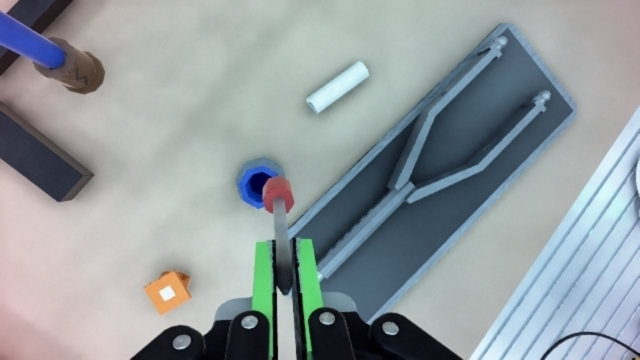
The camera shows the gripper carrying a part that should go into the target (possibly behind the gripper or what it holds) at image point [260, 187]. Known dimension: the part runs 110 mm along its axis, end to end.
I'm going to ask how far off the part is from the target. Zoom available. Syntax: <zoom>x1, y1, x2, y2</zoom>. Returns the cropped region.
<zoom>240, 140, 340, 240</zoom>
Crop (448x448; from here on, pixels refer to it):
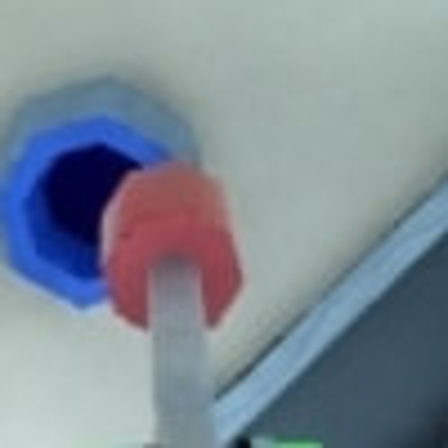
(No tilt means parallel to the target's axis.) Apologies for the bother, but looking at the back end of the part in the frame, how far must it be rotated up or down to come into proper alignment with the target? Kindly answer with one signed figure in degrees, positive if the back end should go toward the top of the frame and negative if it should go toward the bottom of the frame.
+17°
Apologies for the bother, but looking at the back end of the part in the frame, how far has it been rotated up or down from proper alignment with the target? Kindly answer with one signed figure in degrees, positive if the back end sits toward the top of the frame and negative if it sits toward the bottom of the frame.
-17°
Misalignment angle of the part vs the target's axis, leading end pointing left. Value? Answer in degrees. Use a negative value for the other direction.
-1
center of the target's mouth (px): (93, 212)
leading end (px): (169, 221)
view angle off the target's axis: 3 deg
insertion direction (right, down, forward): [-0.15, -0.04, 0.99]
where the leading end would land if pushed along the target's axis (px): (162, 209)
